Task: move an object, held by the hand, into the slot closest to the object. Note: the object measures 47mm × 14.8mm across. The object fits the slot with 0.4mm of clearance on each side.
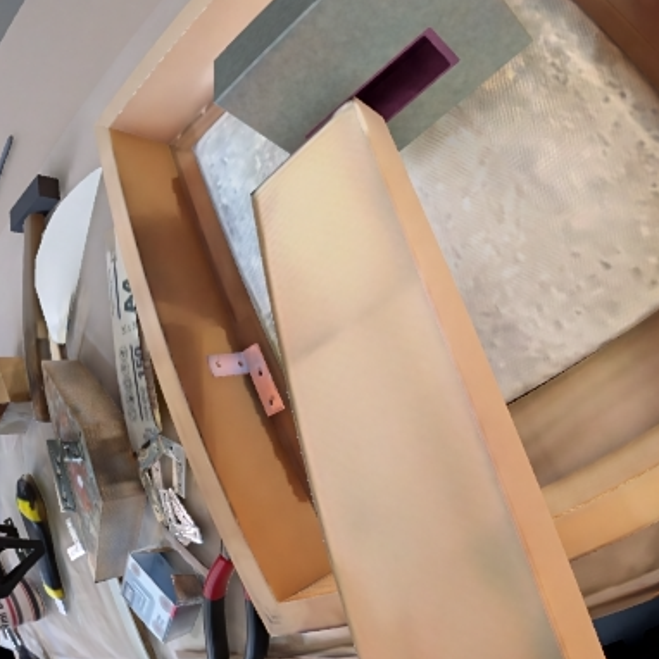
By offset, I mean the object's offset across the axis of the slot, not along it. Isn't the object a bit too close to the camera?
No
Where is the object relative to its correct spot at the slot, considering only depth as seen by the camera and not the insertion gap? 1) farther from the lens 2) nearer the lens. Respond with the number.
1
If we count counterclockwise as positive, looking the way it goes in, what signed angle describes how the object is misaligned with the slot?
1.6°
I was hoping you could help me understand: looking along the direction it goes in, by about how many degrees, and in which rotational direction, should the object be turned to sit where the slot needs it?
1.6° clockwise
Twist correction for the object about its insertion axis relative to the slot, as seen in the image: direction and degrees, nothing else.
clockwise 1.6°
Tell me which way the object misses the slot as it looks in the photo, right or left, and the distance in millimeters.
Left, 26.3 millimeters
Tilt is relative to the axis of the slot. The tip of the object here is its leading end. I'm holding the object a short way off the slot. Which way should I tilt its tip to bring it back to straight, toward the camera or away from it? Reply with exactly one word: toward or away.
away
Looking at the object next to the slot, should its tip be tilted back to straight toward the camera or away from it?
Its tip should be tilted back away from the camera.
